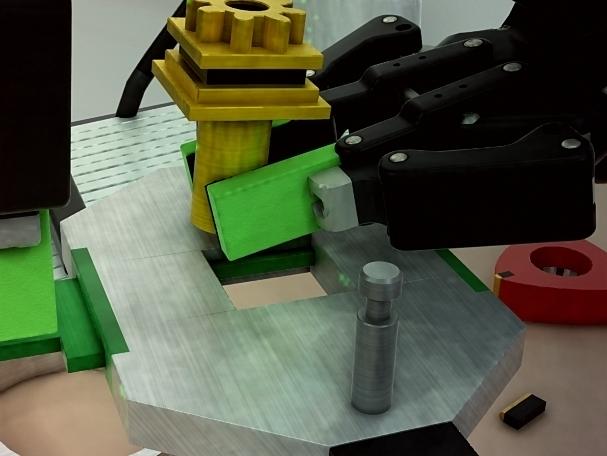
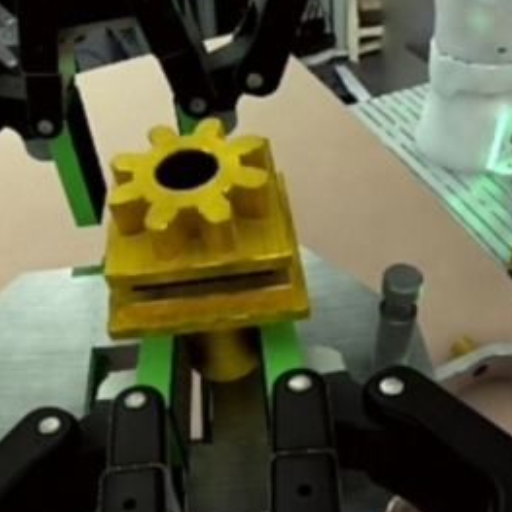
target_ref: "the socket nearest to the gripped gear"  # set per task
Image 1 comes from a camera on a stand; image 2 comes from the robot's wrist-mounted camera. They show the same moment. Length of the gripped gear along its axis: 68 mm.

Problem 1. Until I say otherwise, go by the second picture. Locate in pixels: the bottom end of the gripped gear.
[224, 348]
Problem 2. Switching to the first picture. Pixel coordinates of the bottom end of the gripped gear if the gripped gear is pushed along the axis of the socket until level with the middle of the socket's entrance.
[225, 238]
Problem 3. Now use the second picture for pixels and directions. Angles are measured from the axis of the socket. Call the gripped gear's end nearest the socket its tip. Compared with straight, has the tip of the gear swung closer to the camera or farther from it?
farther
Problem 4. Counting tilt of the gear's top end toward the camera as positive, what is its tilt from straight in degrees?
5°
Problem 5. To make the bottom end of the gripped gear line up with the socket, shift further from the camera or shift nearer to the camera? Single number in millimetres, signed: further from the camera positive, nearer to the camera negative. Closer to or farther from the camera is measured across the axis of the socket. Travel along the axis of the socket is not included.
-3.5
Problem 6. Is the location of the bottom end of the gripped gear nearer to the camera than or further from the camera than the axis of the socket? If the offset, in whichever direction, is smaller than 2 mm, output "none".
further
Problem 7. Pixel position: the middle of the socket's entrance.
[147, 392]
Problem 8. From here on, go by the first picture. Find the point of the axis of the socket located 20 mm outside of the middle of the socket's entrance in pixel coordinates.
[278, 209]
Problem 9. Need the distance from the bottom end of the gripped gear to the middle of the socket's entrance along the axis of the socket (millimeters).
6.4 mm
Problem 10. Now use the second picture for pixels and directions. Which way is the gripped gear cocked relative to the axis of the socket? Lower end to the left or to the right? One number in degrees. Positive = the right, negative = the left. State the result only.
1
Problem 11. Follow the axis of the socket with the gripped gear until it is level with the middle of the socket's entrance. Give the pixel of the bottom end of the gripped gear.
[226, 360]
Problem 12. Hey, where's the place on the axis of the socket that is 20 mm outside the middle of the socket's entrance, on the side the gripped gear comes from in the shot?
[131, 352]
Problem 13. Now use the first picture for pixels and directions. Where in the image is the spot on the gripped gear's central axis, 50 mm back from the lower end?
[240, 65]
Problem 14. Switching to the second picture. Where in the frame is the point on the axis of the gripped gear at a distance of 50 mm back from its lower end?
[199, 229]
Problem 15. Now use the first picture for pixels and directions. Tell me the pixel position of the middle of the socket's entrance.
[276, 269]
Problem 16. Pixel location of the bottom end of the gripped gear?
[225, 220]
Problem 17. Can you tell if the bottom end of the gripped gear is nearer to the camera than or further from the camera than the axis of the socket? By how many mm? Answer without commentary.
further, 19.4 mm
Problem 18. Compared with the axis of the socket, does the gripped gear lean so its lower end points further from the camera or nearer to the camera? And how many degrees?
nearer, 1 deg
